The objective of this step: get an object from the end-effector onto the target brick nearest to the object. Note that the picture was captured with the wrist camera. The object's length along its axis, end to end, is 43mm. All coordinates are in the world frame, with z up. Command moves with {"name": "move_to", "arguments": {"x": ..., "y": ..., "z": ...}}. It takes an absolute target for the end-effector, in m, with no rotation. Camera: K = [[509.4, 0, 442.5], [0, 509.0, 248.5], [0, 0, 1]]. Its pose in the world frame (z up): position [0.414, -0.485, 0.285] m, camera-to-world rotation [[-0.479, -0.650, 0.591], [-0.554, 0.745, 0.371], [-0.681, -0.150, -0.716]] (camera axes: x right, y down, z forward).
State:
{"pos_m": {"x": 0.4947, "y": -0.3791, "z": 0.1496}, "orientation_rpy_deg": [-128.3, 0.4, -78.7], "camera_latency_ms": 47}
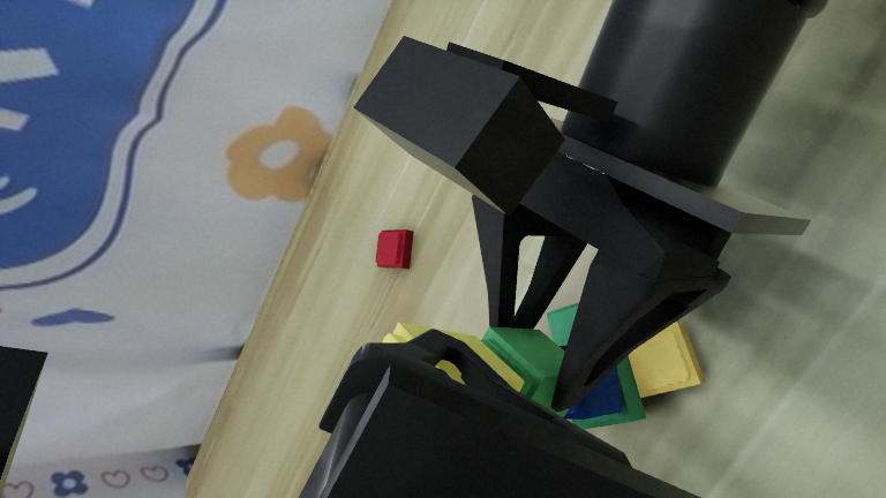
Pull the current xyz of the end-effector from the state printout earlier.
{"x": 0.4947, "y": -0.3791, "z": 0.1496}
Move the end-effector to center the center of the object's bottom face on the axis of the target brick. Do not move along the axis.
{"name": "move_to", "arguments": {"x": 0.4970, "y": -0.3816, "z": 0.1496}}
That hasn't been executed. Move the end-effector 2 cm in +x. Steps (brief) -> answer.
Now at {"x": 0.4947, "y": -0.3791, "z": 0.1496}
Move by {"x": 0.0200, "y": 0.0000, "z": 0.0000}
x: 0.4947 + 0.0200 = 0.5147
y: -0.3791 + 0.0000 = -0.3791
z: 0.1496 + 0.0000 = 0.1496
=> {"name": "move_to", "arguments": {"x": 0.5147, "y": -0.3791, "z": 0.1496}}
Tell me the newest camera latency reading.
47 ms
